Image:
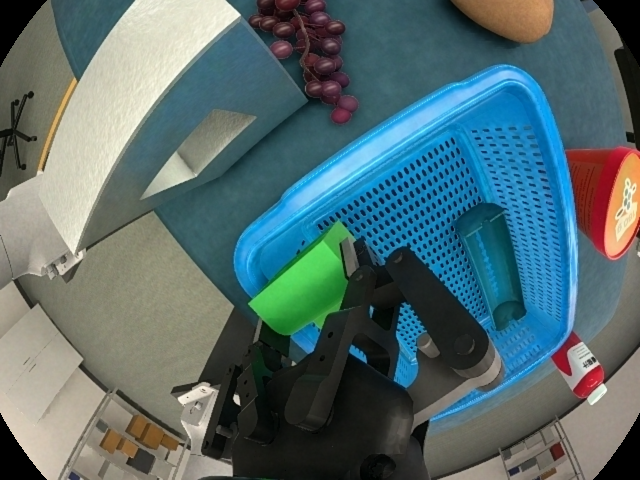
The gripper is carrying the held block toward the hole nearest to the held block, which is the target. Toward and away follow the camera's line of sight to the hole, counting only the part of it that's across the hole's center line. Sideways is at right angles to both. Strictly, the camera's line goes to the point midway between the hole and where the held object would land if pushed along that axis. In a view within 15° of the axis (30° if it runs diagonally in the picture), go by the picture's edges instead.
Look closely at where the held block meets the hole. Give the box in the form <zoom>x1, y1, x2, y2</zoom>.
<zoom>70, 30, 400, 360</zoom>
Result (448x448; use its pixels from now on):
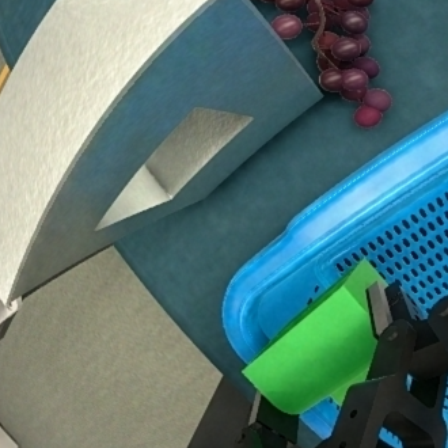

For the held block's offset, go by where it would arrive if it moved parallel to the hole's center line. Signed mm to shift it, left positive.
3.0 mm

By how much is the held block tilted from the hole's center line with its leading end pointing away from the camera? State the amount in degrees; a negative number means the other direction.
14

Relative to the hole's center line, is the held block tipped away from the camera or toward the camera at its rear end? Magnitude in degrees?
Toward, 14°

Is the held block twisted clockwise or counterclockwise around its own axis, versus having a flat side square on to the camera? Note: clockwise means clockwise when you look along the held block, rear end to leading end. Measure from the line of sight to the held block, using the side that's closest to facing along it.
Counterclockwise

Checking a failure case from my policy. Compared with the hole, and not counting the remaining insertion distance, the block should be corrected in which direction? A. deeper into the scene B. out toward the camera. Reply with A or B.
B

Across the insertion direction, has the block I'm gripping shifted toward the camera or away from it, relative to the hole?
It has shifted away from the camera.
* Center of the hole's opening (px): [179, 165]
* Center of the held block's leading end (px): [308, 309]
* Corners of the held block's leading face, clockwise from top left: [287, 323], [364, 256], [343, 285], [240, 372]
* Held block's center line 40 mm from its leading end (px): [362, 368]
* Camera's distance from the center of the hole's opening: 15.2 cm
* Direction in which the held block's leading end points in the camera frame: [-0.66, -0.75, -0.06]
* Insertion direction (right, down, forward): [-0.60, -0.74, -0.29]
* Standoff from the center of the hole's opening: 88.7 mm
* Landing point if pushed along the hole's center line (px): [188, 166]
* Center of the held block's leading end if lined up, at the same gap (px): [308, 319]
